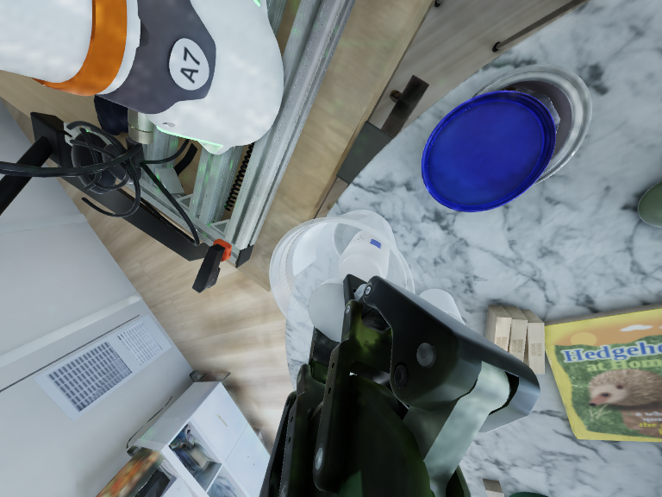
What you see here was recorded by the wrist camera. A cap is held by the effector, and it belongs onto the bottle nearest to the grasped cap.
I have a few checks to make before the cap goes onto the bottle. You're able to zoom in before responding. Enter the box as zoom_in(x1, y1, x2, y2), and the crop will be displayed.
zoom_in(280, 230, 400, 350)
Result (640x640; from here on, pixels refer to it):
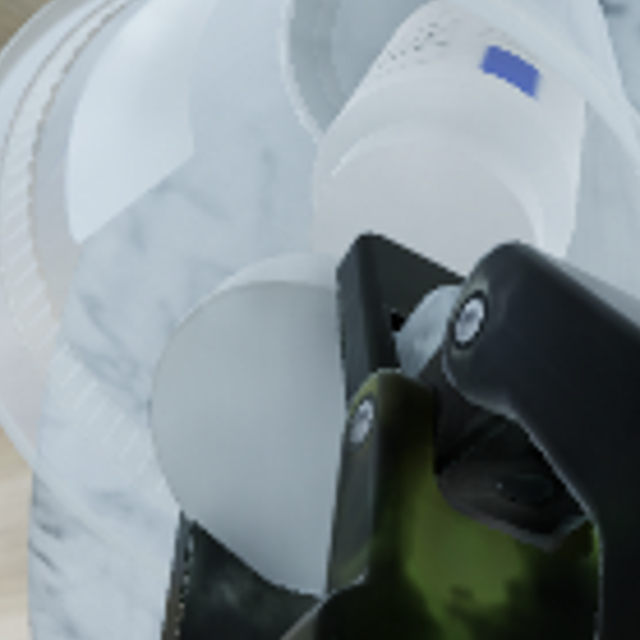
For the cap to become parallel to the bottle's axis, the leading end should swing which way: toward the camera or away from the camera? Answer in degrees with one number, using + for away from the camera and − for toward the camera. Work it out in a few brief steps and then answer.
If it were straight, the cap would be seen about 39° from end-on
It's seen about 32° from end-on
Its tail end leans 39 - 32 = 7° toward the camera, so its leading end points away from the camera
So: -7
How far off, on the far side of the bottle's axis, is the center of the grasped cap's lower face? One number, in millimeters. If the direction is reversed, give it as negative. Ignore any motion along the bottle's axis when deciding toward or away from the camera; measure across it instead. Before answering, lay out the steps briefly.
Leading end at (325, 402), bottle at (420, 251)
Gap along the axis ≈ 36.9 mm
Pushed straight on, it lands at (376, 282)
Its miss has a component of 45.5 px away from the camera
Scale that way ≈ 4.79 px/mm
Offset = 45.5 / 4.79 = 9.5 mm
So: 9.5
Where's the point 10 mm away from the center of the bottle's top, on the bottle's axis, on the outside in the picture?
(410, 279)
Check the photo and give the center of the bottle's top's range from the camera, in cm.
19.1 cm
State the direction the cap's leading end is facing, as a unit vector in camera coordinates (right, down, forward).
[0.36, -0.17, 0.92]
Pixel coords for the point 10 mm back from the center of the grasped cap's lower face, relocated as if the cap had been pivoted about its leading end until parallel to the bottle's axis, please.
(307, 444)
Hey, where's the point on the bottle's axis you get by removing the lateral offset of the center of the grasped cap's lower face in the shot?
(377, 368)
